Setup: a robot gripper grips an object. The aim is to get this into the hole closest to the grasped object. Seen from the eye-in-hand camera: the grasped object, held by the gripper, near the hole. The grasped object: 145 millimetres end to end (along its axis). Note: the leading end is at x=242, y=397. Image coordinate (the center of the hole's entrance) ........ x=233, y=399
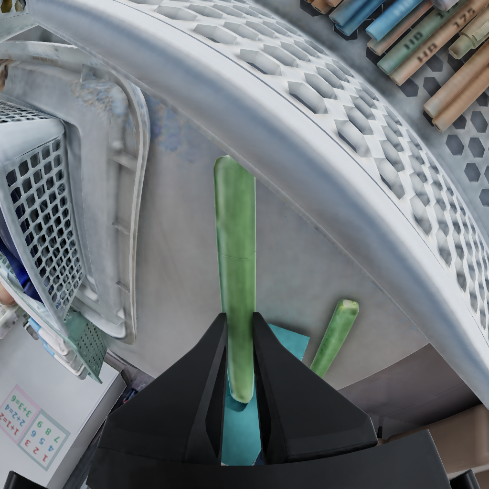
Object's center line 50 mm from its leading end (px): x=240, y=349
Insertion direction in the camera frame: [0.02, 0.80, 0.60]
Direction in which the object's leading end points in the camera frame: [0.01, 0.91, 0.41]
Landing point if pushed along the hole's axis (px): x=242, y=398
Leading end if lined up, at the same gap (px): x=233, y=398
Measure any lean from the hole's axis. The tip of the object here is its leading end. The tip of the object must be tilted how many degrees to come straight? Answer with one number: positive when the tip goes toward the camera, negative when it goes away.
-12.4°
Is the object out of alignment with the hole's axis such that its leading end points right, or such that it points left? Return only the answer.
Left
